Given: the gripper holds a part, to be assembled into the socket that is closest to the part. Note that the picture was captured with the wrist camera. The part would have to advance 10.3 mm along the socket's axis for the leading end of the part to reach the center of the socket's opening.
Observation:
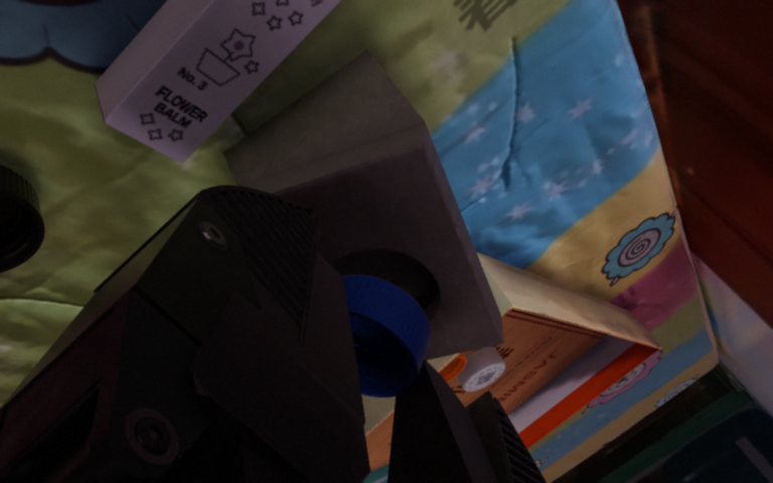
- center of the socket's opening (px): [380, 296]
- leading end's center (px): [376, 315]
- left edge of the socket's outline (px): [320, 288]
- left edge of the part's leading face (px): [323, 297]
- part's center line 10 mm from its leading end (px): [362, 343]
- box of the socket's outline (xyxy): [321, 248, 440, 339]
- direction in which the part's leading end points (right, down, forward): [0.34, -0.61, 0.71]
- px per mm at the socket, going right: 3.5
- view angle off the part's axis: 52 degrees
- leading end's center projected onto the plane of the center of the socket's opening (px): [380, 290]

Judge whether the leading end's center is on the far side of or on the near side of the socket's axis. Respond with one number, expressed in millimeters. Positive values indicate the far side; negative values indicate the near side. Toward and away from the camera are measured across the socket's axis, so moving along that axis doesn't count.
-2

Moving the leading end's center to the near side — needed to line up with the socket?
no

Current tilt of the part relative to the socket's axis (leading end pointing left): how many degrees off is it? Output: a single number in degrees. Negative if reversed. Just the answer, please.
-14

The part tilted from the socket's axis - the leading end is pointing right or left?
right

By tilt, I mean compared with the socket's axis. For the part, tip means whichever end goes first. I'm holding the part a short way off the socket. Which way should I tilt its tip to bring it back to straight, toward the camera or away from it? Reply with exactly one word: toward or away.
away
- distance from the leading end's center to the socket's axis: 2 mm
